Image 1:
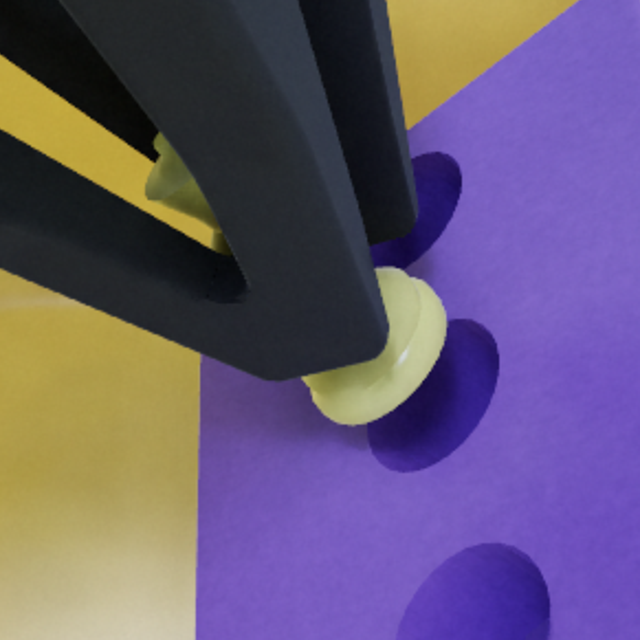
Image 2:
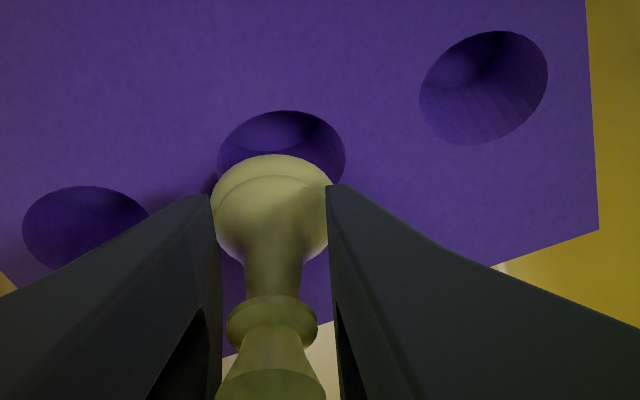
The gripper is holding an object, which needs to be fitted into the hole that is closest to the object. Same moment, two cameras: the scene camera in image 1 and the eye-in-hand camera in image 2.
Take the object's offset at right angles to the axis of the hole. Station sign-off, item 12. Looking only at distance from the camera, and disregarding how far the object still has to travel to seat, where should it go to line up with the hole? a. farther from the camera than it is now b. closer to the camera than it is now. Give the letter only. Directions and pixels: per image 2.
b

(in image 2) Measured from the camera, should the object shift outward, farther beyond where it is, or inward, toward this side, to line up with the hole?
Inward

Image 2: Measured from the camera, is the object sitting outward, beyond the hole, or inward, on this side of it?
Outward

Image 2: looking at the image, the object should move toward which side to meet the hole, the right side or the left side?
the right side

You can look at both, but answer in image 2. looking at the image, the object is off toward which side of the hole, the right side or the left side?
the left side

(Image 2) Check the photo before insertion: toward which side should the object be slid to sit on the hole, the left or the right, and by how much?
The right, 2.0 mm

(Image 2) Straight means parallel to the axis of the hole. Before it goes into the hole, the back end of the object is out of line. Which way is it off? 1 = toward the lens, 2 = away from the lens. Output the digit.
1

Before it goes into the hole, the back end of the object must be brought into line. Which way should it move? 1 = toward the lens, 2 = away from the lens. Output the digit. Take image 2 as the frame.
2

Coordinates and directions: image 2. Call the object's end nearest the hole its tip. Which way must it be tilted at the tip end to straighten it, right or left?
left

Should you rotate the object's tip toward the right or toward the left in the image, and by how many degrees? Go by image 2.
Toward the left, 6°

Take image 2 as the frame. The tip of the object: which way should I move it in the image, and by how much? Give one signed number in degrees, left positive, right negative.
6°
